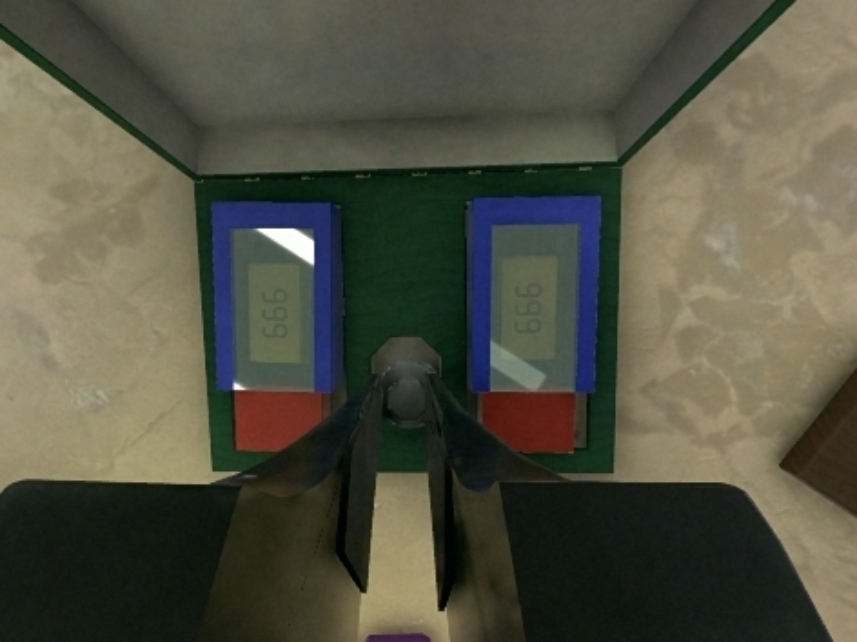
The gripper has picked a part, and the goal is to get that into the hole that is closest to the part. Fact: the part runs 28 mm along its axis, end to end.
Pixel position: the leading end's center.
(410, 390)

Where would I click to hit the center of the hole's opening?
(405, 371)

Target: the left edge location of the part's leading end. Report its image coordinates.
(378, 390)

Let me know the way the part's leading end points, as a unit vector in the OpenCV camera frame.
[0.03, 0.07, 1.00]

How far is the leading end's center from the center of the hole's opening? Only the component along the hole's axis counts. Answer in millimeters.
Can't tell exactly from nearly end-on: roughly 0 to 8 mm. A side view would settle it.

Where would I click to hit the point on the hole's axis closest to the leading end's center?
(405, 373)

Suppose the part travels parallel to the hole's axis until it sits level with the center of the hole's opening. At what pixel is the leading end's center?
(410, 388)

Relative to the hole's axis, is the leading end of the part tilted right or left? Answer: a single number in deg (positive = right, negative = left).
-1

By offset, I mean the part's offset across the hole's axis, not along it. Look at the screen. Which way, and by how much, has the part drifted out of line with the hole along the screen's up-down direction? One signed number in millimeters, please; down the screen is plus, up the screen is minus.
+7.1 mm

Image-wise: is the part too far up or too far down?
Too far down

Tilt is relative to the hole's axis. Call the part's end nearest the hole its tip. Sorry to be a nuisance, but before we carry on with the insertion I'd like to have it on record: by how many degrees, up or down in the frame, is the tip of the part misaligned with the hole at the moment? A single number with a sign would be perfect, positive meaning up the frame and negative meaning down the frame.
-9°

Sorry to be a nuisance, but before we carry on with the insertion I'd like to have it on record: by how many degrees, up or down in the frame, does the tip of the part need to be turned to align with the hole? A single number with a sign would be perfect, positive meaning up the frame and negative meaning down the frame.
+9°

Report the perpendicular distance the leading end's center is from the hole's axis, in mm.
7.4
